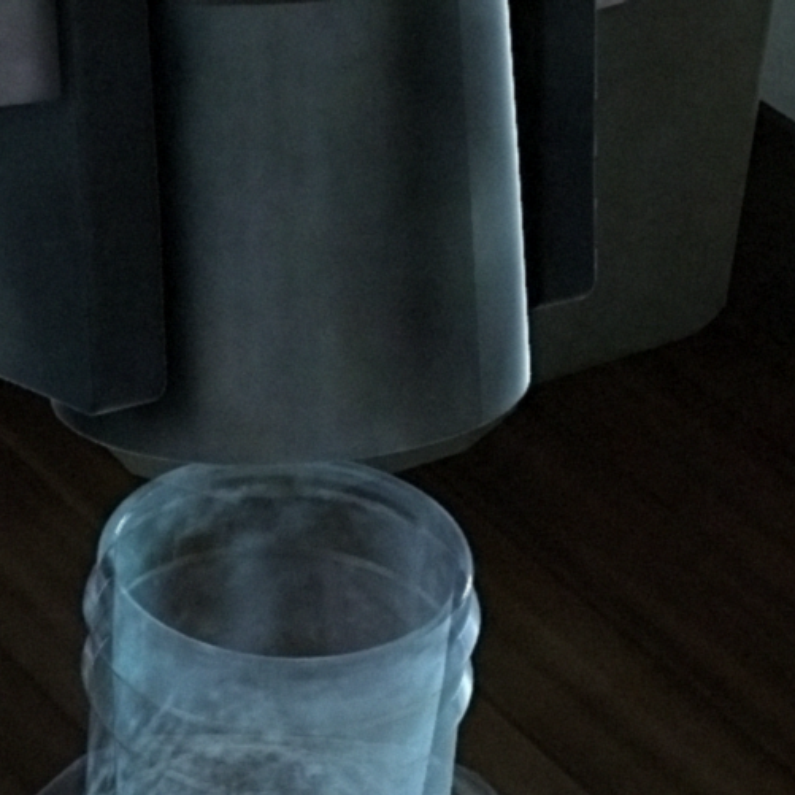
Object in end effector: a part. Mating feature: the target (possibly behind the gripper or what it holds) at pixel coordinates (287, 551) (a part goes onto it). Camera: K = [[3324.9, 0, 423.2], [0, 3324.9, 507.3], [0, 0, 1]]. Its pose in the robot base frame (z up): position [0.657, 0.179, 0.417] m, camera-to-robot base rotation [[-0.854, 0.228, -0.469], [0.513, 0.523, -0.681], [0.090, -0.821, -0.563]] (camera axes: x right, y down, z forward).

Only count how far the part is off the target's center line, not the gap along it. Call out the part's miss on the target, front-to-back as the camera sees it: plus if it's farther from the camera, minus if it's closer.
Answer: +3 mm

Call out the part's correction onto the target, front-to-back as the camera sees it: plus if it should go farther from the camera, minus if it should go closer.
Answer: -3 mm

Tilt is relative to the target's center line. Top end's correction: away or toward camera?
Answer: toward

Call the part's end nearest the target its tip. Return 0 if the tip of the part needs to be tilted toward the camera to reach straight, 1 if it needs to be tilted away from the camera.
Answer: 1

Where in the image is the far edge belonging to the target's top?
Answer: [295, 447]

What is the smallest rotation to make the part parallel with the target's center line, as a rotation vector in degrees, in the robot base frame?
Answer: [-16, 1, 0]

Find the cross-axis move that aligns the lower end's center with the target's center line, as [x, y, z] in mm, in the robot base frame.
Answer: [0.9, 3.0, 0.0]

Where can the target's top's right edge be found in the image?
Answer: [476, 567]

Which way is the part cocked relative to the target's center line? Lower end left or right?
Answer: right

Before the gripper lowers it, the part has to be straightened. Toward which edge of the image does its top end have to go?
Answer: Right

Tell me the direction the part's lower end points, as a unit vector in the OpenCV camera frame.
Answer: [0.04, 0.94, 0.34]

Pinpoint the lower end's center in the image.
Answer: [291, 391]

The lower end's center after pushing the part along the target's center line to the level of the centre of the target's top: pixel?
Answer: [280, 532]

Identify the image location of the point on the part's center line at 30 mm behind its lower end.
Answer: [274, 62]

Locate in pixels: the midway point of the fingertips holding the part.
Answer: [284, 347]

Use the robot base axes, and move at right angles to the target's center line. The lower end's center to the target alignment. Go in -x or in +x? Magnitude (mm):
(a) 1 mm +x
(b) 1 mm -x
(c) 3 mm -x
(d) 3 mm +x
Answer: a

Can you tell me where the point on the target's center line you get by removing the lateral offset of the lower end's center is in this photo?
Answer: [298, 410]

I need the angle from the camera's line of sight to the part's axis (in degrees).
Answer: 72 deg

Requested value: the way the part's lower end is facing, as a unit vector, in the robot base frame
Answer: [0.02, 0.28, -0.96]
